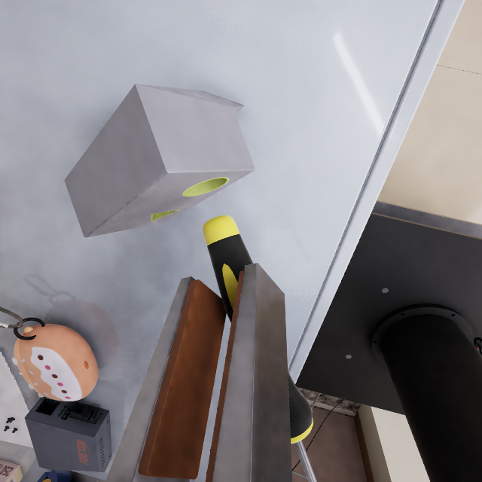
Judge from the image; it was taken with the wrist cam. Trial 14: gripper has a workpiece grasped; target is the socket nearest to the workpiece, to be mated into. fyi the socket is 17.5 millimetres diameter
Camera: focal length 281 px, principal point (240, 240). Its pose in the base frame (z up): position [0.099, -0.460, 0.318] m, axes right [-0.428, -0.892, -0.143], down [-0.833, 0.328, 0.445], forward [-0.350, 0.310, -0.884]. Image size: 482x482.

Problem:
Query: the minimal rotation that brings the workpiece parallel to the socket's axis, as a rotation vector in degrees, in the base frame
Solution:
[-1, -3, -1]

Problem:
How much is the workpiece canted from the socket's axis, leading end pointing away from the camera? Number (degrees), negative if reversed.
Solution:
3

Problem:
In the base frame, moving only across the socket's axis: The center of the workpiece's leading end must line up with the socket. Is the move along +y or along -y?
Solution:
-y

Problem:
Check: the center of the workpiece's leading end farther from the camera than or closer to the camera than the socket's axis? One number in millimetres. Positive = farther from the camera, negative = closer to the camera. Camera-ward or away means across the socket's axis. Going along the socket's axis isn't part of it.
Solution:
0
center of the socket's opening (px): (206, 187)
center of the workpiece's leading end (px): (215, 218)
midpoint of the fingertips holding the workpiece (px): (231, 294)
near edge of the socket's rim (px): (204, 181)
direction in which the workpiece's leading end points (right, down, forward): [-0.35, -0.93, 0.07]

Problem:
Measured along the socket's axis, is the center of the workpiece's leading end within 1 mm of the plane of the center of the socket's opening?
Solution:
no
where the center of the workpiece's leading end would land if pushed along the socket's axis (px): (204, 187)
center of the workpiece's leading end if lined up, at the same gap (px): (216, 217)
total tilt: 3 deg
